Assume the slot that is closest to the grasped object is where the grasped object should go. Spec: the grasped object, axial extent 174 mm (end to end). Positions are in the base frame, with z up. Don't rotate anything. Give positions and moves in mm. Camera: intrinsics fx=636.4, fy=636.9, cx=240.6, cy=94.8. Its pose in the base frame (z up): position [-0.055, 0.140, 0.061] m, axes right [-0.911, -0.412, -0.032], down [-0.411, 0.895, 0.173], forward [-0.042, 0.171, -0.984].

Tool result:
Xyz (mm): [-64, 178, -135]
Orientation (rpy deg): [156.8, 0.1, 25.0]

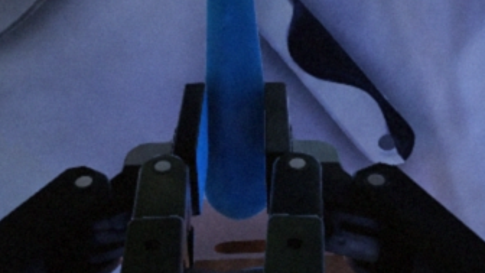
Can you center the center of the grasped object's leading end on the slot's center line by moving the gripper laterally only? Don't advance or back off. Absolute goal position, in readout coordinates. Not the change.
[-67, 177, -135]
